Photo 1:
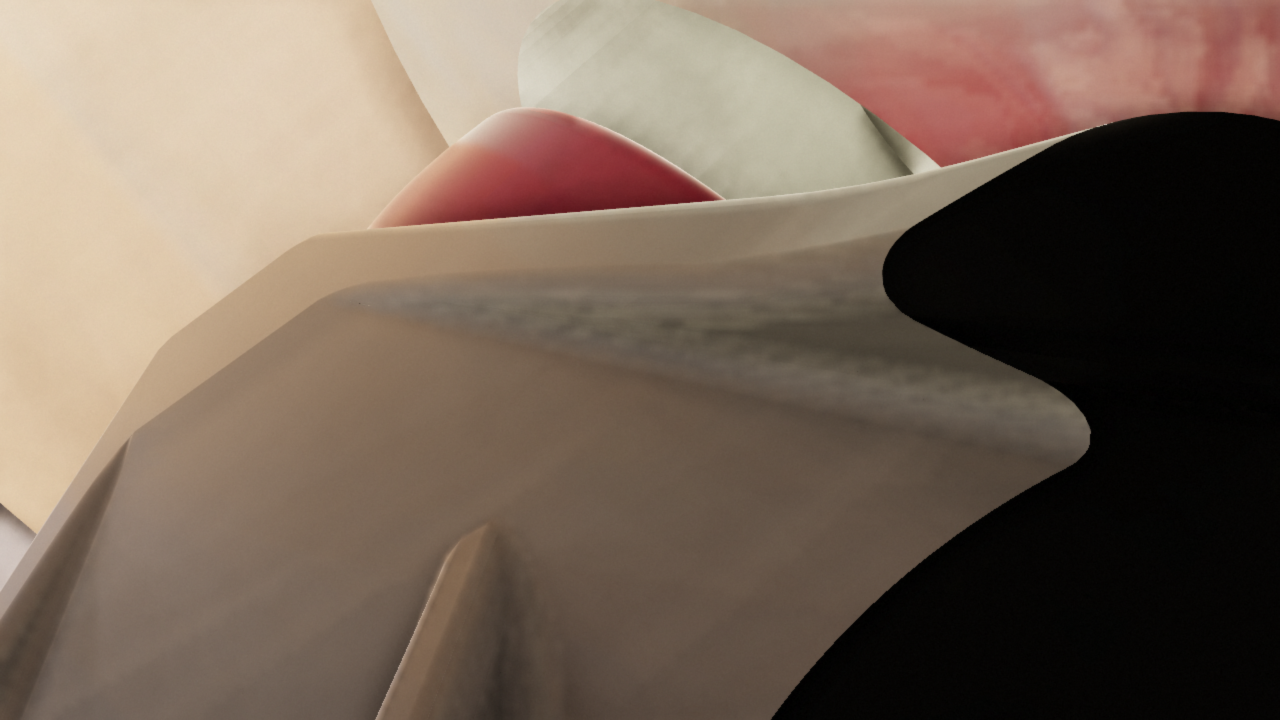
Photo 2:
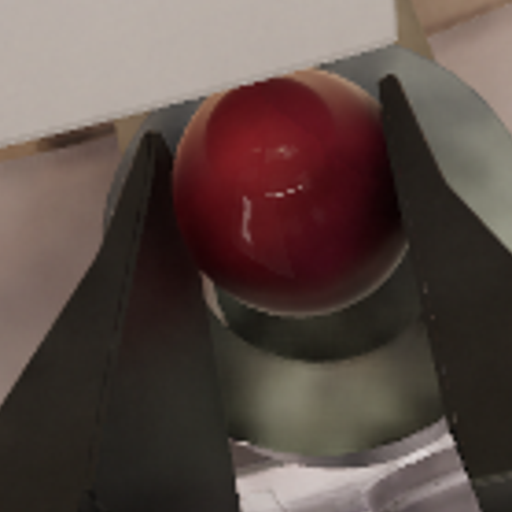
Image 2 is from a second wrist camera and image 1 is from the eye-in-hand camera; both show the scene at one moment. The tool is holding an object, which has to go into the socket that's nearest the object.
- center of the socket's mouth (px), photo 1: (803, 350)
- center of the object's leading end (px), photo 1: (737, 361)
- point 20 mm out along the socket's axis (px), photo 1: (541, 621)
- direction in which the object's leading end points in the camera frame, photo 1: [0.68, -0.70, 0.22]
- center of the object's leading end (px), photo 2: (301, 203)
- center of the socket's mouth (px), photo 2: (318, 234)
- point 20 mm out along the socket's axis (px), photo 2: (308, 203)
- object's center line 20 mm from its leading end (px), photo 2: (285, 171)
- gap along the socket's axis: 1 mm
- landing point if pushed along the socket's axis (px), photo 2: (301, 205)
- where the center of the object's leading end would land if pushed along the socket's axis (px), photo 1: (753, 345)
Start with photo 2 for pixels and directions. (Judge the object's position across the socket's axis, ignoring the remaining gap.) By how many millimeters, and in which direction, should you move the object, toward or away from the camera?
6 mm toward the camera
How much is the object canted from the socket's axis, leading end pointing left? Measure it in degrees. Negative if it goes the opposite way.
-2
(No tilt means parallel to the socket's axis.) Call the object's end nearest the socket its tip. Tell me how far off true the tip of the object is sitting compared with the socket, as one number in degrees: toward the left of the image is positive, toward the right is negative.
-2°
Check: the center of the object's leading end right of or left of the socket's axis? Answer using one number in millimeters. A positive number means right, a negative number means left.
-1
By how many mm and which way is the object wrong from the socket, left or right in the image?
1 mm left
